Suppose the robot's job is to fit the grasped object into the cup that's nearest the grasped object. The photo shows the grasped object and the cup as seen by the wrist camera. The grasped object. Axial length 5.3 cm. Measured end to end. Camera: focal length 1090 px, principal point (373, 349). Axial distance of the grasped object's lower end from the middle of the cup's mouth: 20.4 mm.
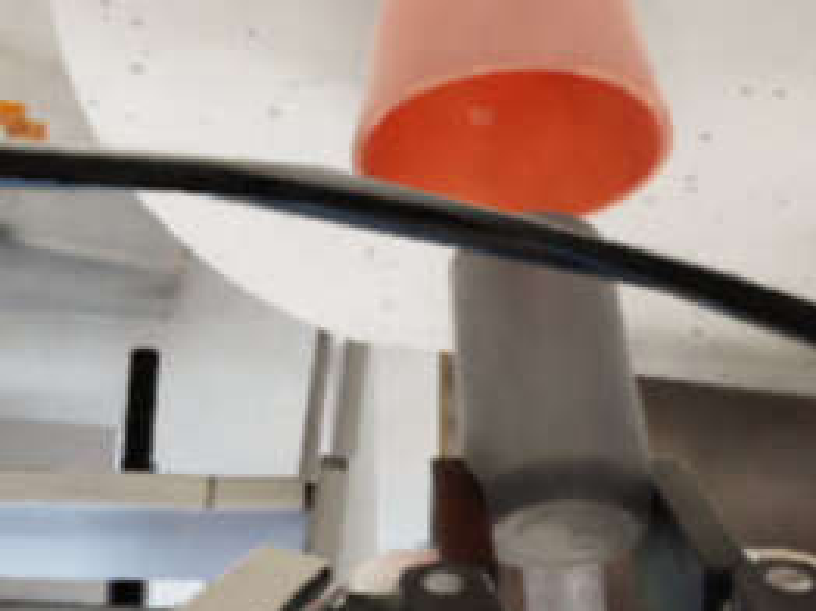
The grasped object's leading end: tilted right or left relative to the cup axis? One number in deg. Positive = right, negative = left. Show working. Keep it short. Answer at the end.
Leading end at (528, 259)
50 mm back along its center line: (561, 517)
If it were straight, that would be at (547, 548)
The difference has a component of 14.7 px right
At about 6.73 px/mm, that's 14.7 / 6.73 = 2.2 mm
Its back end leans asin(2.2 / 50) = 3° that way, so its leading end points left
So: -3
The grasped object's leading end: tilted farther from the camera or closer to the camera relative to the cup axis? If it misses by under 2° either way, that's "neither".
farther
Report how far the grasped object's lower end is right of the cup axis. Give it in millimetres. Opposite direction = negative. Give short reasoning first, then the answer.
Leading end at (528, 259), cup at (509, 161)
Gap along the axis ≈ 20.4 mm
Pushed straight in, it lands at (521, 157)
Its miss has a component of 12.0 px right
Scale that way ≈ 5.61 px/mm
Offset = 12.0 / 5.61 = 2.1 mm
So: +2.1
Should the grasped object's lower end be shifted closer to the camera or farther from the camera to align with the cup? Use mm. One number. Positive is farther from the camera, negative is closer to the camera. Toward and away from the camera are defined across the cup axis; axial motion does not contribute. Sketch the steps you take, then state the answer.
Leading end at (528, 259), cup at (509, 161)
Gap along the axis ≈ 20.4 mm
Pushed straight in, it lands at (521, 157)
Its miss has a component of 2.2 px closer to the camera
Scale that way ≈ 2.92 px/mm
Offset = 2.2 / 2.92 = 0.8 mm
So: +0.8
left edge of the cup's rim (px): (363, 173)
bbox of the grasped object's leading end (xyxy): [449, 204, 608, 309]
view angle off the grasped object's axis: 49°
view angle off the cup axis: 59°
